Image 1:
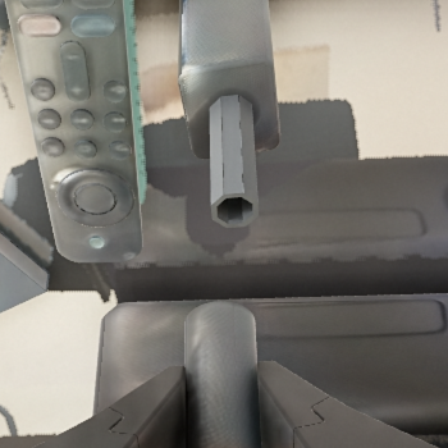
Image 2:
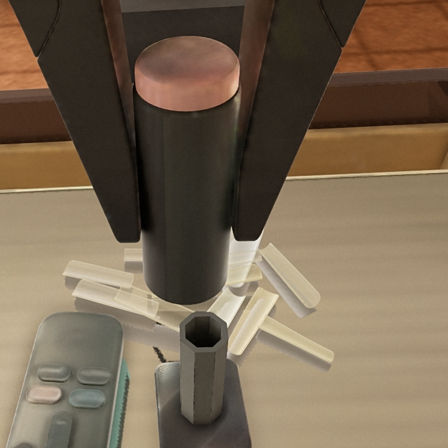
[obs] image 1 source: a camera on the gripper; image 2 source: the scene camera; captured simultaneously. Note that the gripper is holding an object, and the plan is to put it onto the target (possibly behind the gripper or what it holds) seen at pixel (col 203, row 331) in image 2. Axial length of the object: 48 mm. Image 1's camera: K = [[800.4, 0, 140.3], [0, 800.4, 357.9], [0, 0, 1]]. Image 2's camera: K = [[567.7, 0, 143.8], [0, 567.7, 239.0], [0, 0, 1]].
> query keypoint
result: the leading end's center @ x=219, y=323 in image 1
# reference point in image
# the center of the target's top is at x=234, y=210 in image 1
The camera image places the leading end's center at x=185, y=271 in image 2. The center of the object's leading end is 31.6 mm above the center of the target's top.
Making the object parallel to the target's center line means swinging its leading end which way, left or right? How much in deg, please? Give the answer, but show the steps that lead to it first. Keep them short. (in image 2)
Leading end at x=185, y=271
30 mm back along its center line: x=186, y=153
If it were straight, that would be at x=184, y=155
The difference has a component of 1.1 px right
At about 6.04 px/mm, that's 1.1 / 6.04 = 0.2 mm
Its back end leans asin(0.2 / 30) = 0° that way
Answer: 0 degrees

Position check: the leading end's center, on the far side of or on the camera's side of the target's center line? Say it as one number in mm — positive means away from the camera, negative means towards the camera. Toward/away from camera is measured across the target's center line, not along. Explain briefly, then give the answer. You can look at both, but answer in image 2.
Image 2: leading end at x=185, y=271, target at x=203, y=331
Image 1: leading end at x=219, y=323, target at x=234, y=210
Let g be the gap along the axis, d the offset away from image 2's camera, and s the offset to the right in image 2
s ≈ -4.4 mm
In image 2 it looks 11.8 mm out along the axis: 0.56 g + 0.83 d + 0.02 s = 11.8
In image 1 it looks 26.9 mm out along the axis: 0.7 g - 0.71 d + 0.03 s = 26.9
Solving: g = 31.6 mm, d = -7.0 mm
Answer: -7.0

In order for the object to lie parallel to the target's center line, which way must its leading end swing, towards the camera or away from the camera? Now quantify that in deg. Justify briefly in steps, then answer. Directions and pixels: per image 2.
If it were straight, the object would be seen about 40° from end-on
It's seen about 41° from end-on
Its back end leans 41 - 40 = 1° away from the camera, so its leading end points towards the camera
Answer: away, 1 degree
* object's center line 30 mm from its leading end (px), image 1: x=222, y=429
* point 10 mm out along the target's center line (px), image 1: x=236, y=239
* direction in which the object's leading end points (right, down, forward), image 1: [0.04, -0.81, 0.59]
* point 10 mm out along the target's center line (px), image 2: x=204, y=307
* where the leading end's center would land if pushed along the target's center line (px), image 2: x=185, y=354
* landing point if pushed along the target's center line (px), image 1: x=217, y=230
